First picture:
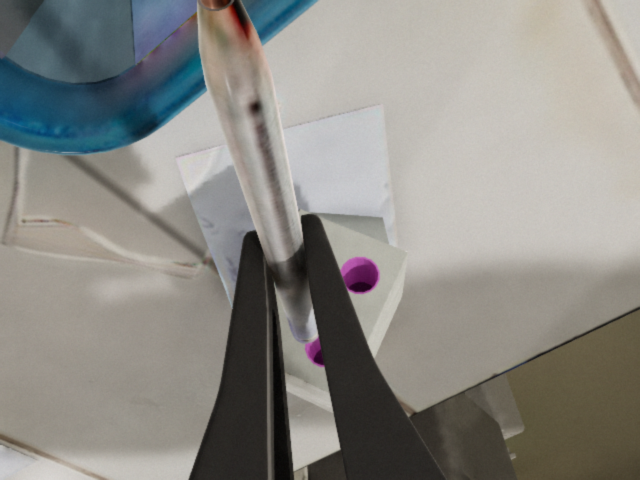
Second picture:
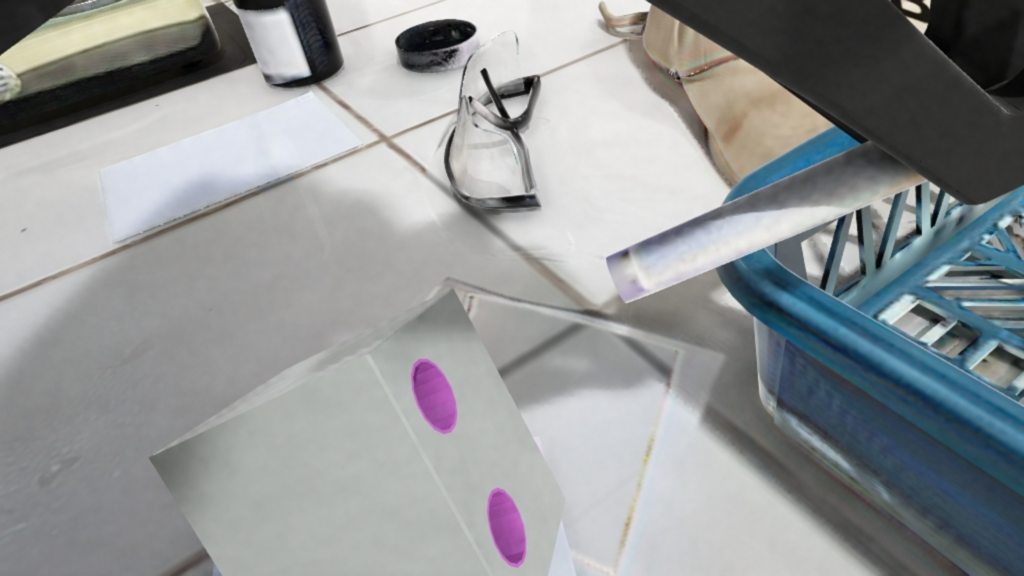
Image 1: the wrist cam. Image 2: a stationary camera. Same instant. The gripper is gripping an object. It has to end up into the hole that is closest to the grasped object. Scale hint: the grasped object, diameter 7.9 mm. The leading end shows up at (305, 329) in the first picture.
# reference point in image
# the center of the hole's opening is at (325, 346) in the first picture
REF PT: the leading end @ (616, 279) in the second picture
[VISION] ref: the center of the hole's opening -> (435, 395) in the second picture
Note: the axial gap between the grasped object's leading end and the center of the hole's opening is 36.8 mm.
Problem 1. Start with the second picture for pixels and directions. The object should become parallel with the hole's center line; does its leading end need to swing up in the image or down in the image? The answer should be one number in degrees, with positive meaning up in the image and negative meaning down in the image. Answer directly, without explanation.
-1
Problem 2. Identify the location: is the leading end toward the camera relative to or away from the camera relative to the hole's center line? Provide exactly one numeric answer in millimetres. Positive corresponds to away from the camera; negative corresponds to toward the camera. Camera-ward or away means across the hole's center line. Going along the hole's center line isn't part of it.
-0.2
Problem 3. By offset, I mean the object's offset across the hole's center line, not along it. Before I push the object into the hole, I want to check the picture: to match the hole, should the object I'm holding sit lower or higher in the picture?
lower
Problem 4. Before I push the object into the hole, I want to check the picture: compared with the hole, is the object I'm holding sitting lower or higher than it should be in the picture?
higher
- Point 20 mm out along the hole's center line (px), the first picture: (321, 330)
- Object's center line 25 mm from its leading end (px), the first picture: (297, 300)
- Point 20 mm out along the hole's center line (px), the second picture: (536, 351)
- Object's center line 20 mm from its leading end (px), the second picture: (744, 225)
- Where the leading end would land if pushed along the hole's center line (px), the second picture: (422, 367)
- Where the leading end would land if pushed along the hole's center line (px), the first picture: (316, 359)
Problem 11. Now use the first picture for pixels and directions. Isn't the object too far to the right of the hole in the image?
No
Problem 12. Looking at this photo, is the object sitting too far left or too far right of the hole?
It's sitting too far left.
